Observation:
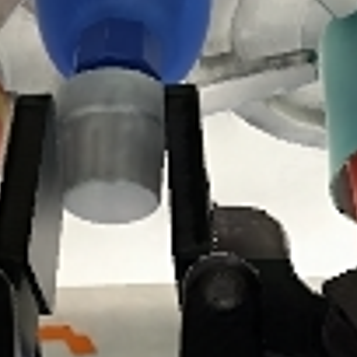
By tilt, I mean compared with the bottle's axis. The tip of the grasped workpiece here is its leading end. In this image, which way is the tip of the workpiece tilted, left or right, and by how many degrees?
Left, 2.9 degrees

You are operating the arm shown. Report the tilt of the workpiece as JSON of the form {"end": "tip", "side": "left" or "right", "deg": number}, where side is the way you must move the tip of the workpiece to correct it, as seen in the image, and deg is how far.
{"end": "tip", "side": "right", "deg": 2.9}

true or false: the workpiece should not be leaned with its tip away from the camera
false
